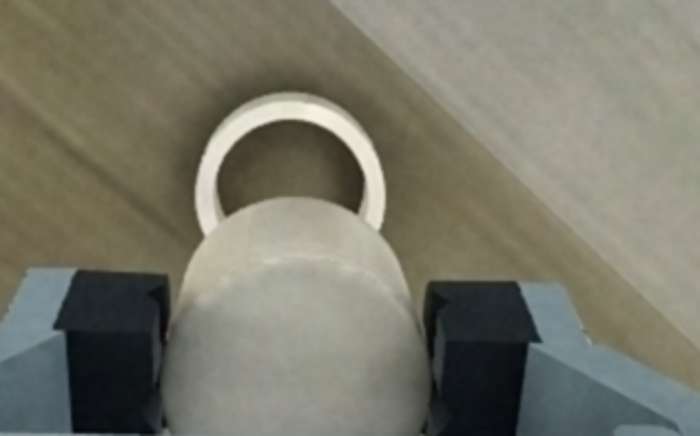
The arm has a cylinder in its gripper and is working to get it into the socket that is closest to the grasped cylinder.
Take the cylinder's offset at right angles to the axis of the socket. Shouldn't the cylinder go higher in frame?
No
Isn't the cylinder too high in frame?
Yes
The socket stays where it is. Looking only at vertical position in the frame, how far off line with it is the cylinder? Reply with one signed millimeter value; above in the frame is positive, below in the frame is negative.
+7.6 mm
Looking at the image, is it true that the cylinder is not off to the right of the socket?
No
